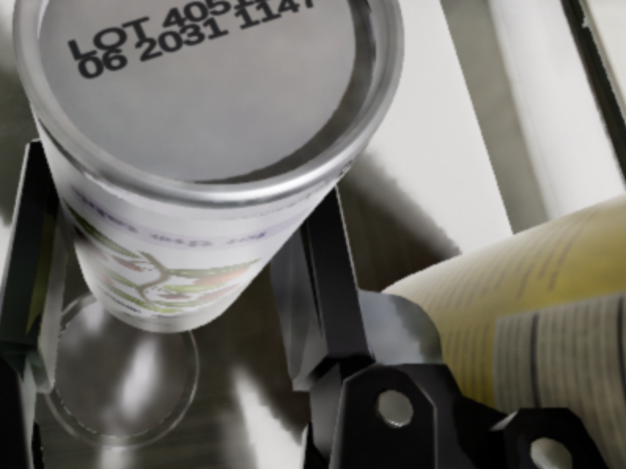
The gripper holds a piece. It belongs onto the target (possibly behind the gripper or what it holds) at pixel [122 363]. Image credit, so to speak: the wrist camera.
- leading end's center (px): [165, 243]
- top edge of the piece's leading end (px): [165, 162]
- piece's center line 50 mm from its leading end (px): [182, 163]
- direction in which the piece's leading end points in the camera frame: [-0.05, 0.37, 0.93]
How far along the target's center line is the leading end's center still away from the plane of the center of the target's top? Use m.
Can't tell exactly when looking along the axis: about 0.0090 to 0.0270 m. A side view would settle it.
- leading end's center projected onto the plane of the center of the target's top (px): [151, 265]
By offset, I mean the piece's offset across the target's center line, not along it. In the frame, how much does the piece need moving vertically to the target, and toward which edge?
25.3 mm, toward the bottom edge
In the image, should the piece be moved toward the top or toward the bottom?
Bottom
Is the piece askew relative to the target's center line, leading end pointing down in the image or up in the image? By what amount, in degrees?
down, 1°
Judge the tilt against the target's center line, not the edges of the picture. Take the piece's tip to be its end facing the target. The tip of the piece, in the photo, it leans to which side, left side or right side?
right
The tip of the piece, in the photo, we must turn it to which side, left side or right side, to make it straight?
left
